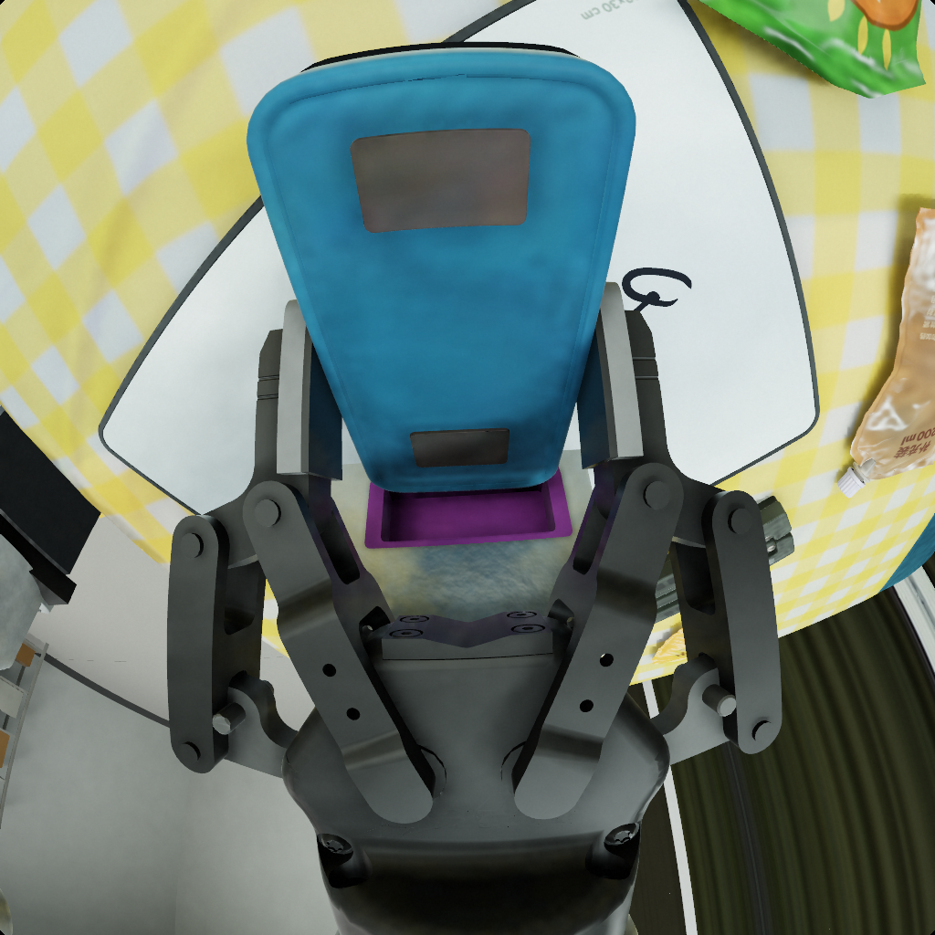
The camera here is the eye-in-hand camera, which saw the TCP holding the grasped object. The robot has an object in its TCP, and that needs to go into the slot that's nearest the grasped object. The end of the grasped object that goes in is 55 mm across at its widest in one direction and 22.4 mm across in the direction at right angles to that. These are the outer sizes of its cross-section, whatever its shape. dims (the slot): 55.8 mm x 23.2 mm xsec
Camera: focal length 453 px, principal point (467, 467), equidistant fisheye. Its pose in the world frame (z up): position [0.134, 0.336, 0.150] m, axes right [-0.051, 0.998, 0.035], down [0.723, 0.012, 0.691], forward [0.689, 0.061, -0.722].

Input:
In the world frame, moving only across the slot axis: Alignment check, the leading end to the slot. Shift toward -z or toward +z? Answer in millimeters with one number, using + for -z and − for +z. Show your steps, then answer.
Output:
Move to the right ≈ 0.1 mm, along [-0.10, 0.99, -0.03]
Move away from the viewer ≈ -9.0 mm, along [-0.20, -0.05, -0.98]
z: 0.1 × -0.03 + -9.0 × -0.98 = 8.8 mm
Final answer: -8.8
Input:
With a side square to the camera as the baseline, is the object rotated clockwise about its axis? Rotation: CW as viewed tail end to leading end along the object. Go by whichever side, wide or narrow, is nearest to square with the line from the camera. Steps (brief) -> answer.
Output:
Across its leading end, its midline runs from (394, 464) to (531, 458)
Square to the camera, that would run from (394, 465) to (530, 456)
So it's rolled about 2° clockwise
Final answer: Yes
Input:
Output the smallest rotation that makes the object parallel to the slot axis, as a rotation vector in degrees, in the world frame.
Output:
[1, -4, 1]
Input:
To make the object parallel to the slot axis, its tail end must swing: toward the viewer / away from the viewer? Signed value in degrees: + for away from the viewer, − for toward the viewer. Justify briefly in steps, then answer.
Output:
If it were straight, the object would be seen about 35° from end-on
It's seen about 31° from end-on
Its tail end leans 35 - 31 = 4° toward the viewer, so its leading end points away from the viewer
Final answer: 4
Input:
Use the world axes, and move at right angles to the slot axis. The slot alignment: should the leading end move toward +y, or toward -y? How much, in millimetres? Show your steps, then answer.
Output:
Move to the right ≈ 0.1 mm, along [-0.10, 0.99, -0.03]
Move away from the viewer ≈ -9.0 mm, along [-0.20, -0.05, -0.98]
y: 0.1 × 0.99 + -9.0 × -0.05 = 0.5 mm
Final answer: +y, 0.5 mm
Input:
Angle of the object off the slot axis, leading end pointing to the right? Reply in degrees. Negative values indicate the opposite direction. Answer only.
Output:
-1
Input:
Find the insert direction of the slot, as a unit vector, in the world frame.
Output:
[0.97, 0.10, -0.20]
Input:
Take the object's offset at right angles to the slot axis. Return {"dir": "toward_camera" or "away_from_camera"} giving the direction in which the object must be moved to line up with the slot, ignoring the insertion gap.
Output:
{"dir": "toward_camera"}
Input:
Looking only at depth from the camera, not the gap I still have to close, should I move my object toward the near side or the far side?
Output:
Toward the near side.
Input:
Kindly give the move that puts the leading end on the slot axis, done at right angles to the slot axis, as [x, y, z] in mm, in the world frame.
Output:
[1.8, 0.5, 8.8]
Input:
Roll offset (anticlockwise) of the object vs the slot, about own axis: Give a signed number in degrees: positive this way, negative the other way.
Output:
-1
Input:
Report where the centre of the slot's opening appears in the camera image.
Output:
(466, 505)
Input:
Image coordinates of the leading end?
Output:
(462, 461)
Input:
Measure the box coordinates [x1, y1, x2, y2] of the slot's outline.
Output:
[380, 470, 556, 542]
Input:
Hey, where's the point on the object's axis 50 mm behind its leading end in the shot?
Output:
(455, 345)
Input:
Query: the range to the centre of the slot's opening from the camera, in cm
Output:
14.8 cm
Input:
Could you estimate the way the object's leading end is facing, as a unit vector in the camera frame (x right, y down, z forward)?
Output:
[0.03, 0.51, 0.86]
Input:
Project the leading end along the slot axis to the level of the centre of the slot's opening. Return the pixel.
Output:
(464, 482)
